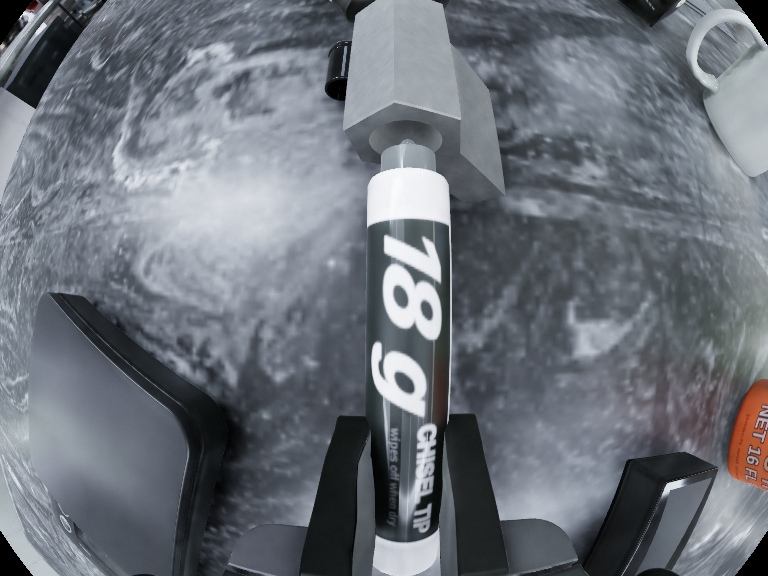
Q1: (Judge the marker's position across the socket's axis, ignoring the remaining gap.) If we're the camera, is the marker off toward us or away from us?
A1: toward us

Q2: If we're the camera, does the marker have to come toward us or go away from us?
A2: away from us

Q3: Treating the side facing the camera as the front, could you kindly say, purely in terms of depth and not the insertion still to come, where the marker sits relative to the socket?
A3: In front of it

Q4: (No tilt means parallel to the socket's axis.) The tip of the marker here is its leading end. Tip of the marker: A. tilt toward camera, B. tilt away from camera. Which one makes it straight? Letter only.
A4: B
